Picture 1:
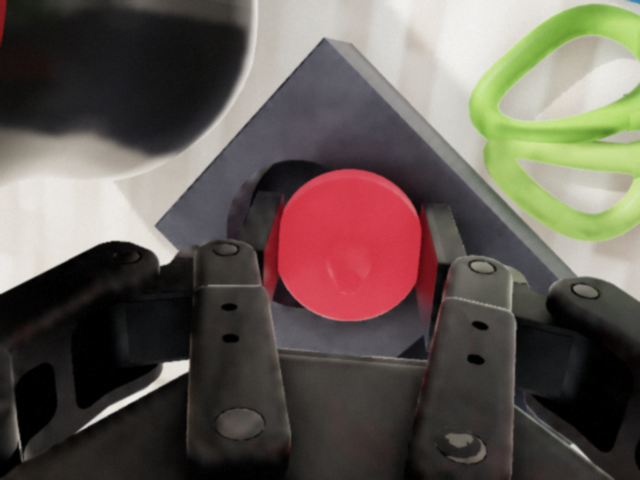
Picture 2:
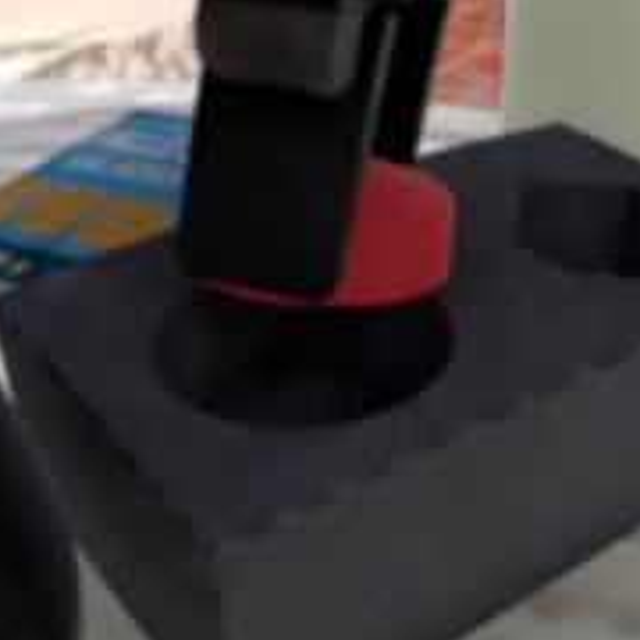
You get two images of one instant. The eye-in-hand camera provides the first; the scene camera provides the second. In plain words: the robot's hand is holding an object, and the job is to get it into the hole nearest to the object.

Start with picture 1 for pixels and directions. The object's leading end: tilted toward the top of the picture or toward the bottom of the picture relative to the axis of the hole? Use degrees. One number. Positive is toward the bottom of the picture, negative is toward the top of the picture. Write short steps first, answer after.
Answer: Leading end at [349, 240]
30 mm back along its center line: [348, 277]
If it were straight, that would be at [326, 272]
The difference has a component of 4.4 px toward the bottom of the picture
At about 4.15 px/mm, that's 4.4 / 4.15 = 1.1 mm
Its back end leans asin(1.1 / 30) = 2° that way, so its leading end points toward the top of the picture
Answer: -2
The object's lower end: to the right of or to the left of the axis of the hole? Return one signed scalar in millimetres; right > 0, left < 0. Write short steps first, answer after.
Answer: Leading end at [349, 240], hole at [298, 236]
Gap along the axis ≈ 3.9 mm
Pushed straight in, it lands at [351, 236]
Its miss has a component of 52.9 px right
Scale that way ≈ 3.47 px/mm
Offset = 52.9 / 3.47 = 15.2 mm
Answer: +15.2
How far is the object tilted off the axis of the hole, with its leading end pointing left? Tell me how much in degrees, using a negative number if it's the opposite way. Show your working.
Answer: Leading end at [349, 240]
30 mm back along its center line: [348, 277]
If it were straight, that would be at [326, 272]
The difference has a component of 22.2 px right
At about 4.27 px/mm, that's 22.2 / 4.27 = 5.2 mm
Its back end leans asin(5.2 / 30) = 10° that way, so its leading end points left
Answer: +10
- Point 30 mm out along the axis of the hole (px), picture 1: [267, 265]
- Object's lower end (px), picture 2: [319, 259]
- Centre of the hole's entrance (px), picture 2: [302, 334]
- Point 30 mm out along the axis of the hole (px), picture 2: [297, 137]
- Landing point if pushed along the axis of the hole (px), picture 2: [319, 281]
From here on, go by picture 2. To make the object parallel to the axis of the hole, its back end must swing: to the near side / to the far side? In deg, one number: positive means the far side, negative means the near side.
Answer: -9
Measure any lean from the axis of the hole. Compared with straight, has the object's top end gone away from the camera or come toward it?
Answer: Away
